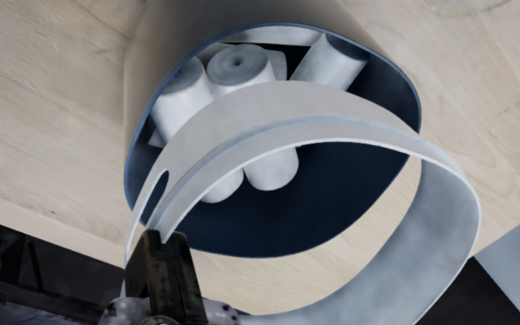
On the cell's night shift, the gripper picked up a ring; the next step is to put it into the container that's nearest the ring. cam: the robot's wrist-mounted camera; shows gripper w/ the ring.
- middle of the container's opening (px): (277, 163)
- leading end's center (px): (282, 219)
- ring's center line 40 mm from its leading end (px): (314, 289)
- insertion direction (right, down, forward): [-0.25, -0.66, 0.71]
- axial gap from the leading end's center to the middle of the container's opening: 28 mm
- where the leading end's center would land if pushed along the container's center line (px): (267, 177)
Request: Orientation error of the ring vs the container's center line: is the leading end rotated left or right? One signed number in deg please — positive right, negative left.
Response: -4.1
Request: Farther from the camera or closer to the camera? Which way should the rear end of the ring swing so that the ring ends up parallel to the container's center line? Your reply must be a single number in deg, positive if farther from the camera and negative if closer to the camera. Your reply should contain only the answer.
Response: 3.7
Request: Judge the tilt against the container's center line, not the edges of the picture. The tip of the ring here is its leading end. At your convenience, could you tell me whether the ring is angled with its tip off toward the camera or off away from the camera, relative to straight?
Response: Away
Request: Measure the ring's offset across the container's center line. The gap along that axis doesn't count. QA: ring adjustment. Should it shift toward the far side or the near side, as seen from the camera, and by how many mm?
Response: Near side, 6 mm
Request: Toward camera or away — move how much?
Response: 6 mm toward the camera.
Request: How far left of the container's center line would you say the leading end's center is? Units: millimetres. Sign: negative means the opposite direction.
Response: 7
